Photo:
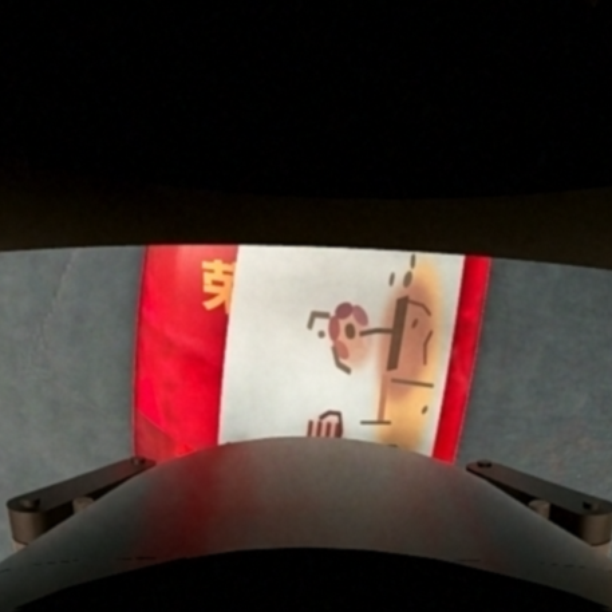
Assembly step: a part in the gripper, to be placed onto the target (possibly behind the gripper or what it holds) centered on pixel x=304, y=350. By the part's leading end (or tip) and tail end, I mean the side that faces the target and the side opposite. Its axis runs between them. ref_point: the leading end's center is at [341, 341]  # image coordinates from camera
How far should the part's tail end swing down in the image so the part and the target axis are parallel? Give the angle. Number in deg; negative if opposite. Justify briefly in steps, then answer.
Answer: Leading end at [341, 341]
10 mm back along its center line: [343, 344]
If it were straight, that would be at [343, 344]
The difference has a component of 0.2 px up in the image
At about 2.61 px/mm, that's 0.2 / 2.61 = 0.1 mm
Its tail end leans asin(0.1 / 10) = 1° that way, so its leading end points down in the image
=> 1

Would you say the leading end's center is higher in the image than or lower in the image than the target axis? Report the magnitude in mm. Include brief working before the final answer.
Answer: Leading end at [341, 341], target at [304, 350]
Gap along the axis ≈ 8.7 mm
Pushed straight on, it lands at [339, 338]
Its miss has a component of 10.7 px up in the image
Scale that way ≈ 2.34 px/mm
Offset = 10.7 / 2.34 = 4.6 mm
=> higher, 4.6 mm

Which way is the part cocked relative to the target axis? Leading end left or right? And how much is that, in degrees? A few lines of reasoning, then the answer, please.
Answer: Leading end at [341, 341]
10 mm back along its center line: [343, 344]
If it were straight, that would be at [343, 344]
The difference has a component of 0.3 px left
At about 2.63 px/mm, that's 0.3 / 2.63 = 0.1 mm
Its tail end leans asin(0.1 / 10) = 1° that way, so its leading end points right
=> right, 1°
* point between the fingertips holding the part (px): [311, 469]
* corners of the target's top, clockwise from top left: [202, 117], [473, 162], [407, 547], [160, 520]
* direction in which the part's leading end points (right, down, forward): [-0.14, -0.07, 0.99]
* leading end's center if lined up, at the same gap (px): [304, 353]
